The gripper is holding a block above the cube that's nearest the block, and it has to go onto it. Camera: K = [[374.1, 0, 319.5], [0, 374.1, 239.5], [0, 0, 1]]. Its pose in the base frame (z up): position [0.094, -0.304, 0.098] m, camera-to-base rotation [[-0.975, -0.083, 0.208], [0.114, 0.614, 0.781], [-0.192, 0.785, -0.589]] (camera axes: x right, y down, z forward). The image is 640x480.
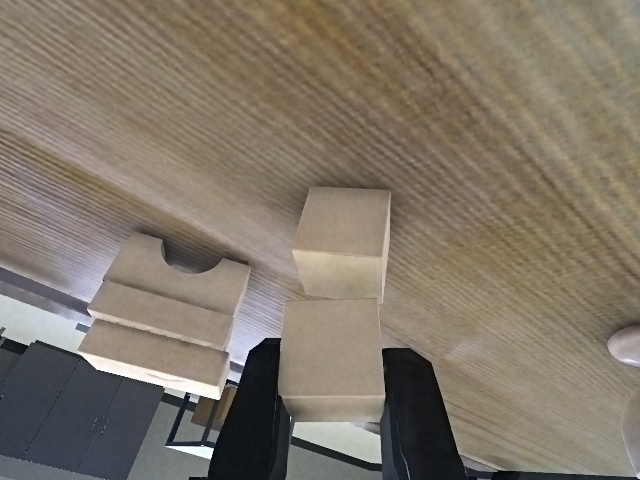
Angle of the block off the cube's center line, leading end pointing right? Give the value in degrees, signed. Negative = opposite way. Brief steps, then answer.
Leading end at [334, 317]
20 mm back along its center line: [333, 377]
If it were straight, that would be at [322, 376]
The difference has a component of 10.9 px right
At about 3.28 px/mm, that's 10.9 / 3.28 = 3.3 mm
Its rear end leans asin(3.3 / 20) = 9° that way, so its leading end points left
=> -9

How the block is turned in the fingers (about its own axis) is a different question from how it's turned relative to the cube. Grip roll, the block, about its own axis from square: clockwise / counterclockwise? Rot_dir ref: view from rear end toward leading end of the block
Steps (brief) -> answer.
Across its leading end, its midline runs from [291, 318] to [377, 316]
Square in the fingers, that would run from [291, 317] to [377, 318]
So it's rolled about 5° counterclockwise
=> Counterclockwise

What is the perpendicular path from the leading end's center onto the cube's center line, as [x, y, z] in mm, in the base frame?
[-0.2, -5.0, 0.0]

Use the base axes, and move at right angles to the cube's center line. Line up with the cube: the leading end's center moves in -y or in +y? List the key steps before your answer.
Move right ≈ -0.7 mm, along [-0.99, 0.17, 0.00]
Move away from the camera ≈ -4.9 mm, along [0.17, 0.99, 0.00]
y: -0.7 × 0.17 + -4.9 × 0.99 = -5.0 mm
=> -y

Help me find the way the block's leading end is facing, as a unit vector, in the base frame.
[0.17, -0.01, -0.99]

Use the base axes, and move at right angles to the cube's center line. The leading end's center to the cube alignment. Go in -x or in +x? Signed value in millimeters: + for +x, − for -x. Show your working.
Move right ≈ -0.7 mm, along [-0.99, 0.17, 0.00]
Move away from the camera ≈ -4.9 mm, along [0.17, 0.99, 0.00]
x: -0.7 × -0.99 + -4.9 × 0.17 = -0.1 mm
=> -0.1

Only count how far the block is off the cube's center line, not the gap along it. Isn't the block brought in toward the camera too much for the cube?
No

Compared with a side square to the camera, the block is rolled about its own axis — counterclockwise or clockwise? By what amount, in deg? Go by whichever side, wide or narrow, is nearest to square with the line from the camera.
Counterclockwise, 5°

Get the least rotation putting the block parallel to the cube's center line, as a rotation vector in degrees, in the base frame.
[1, 10, 0]

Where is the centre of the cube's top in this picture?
[339, 279]

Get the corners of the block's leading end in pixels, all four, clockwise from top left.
[283, 298], [377, 295], [377, 334], [298, 335]

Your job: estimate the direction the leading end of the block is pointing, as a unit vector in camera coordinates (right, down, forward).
[0.03, -0.80, 0.60]

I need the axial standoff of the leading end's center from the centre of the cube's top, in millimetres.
12.3 mm

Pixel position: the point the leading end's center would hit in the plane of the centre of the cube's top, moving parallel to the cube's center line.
[339, 286]

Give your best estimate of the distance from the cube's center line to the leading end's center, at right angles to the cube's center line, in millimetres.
5.0 mm

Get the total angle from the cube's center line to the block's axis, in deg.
10°
